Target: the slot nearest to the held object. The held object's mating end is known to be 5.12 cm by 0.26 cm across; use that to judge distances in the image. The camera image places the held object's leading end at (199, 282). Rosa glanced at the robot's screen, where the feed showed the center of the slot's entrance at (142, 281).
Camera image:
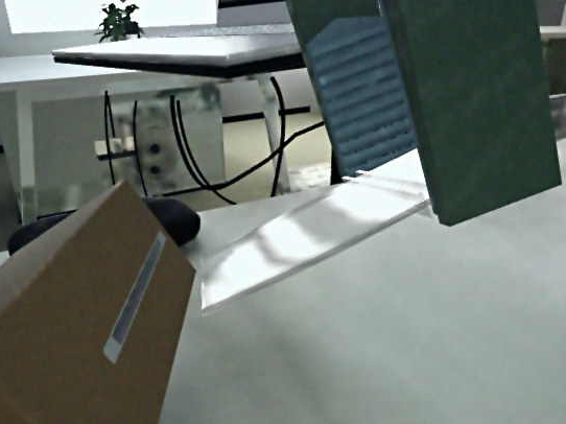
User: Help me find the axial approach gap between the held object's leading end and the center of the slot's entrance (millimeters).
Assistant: 13.3 mm
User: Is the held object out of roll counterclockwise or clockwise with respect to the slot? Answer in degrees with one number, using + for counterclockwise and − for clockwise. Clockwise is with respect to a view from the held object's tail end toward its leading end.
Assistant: -7.8
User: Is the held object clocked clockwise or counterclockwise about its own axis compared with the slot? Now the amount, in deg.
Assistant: clockwise, 7.8 degrees
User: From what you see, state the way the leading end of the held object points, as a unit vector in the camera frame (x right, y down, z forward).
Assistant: [-0.90, 0.45, 0.02]
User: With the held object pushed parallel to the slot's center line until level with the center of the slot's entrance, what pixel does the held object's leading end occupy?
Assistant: (158, 305)
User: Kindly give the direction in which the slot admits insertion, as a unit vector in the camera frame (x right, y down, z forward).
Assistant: [-0.83, 0.48, 0.26]
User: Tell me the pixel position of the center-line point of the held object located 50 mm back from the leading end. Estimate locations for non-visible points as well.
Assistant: (372, 195)
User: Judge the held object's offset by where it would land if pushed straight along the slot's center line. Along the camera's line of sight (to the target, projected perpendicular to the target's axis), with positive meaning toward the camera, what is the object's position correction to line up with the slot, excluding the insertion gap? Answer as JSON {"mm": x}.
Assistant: {"mm": 1.5}
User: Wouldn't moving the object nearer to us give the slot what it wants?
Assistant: Yes
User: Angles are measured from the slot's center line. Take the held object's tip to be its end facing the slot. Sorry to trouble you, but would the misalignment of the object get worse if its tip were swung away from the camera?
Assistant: No
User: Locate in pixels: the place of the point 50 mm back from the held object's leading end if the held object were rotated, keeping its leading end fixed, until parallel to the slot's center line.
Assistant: (375, 181)
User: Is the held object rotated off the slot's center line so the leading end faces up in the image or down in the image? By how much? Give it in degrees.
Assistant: up, 3.8 degrees
